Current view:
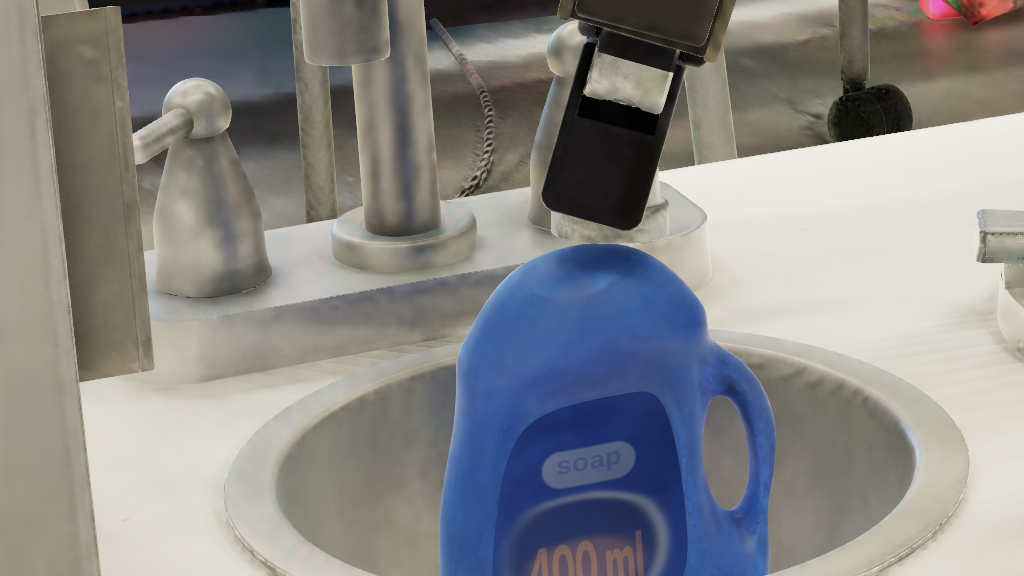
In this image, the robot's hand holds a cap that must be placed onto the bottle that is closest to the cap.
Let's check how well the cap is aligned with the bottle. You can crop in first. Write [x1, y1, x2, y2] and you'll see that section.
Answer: [520, 150, 710, 340]
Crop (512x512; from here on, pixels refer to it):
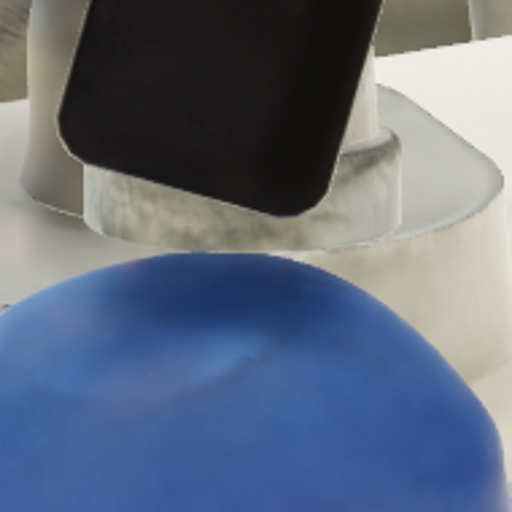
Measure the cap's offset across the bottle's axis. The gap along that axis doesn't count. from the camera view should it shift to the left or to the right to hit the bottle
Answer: to the left
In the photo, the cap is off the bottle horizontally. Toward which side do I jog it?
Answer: The left side
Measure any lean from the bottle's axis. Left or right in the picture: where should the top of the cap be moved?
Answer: Left
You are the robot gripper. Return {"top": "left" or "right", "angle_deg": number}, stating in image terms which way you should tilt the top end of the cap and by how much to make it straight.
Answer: {"top": "left", "angle_deg": 3}
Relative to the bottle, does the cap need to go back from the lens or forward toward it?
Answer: Forward toward the lens, 2 mm.
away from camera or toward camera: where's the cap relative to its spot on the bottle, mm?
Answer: away from camera, 2 mm
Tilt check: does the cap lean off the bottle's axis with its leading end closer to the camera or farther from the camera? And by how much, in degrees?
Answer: closer, 9°
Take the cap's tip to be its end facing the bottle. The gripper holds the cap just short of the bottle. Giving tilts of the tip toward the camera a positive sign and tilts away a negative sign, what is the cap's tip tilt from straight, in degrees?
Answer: +9°
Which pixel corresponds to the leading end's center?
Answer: [242, 224]
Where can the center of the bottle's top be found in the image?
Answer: [198, 269]
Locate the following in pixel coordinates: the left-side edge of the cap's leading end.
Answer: [83, 223]
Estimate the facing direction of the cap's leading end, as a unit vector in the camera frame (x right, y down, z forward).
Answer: [0.00, 0.98, 0.20]
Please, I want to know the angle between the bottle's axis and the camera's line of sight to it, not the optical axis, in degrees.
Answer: 70°
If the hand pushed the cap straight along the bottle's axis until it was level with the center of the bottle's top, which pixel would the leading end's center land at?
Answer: [243, 259]
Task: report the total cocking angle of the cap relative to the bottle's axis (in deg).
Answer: 9°
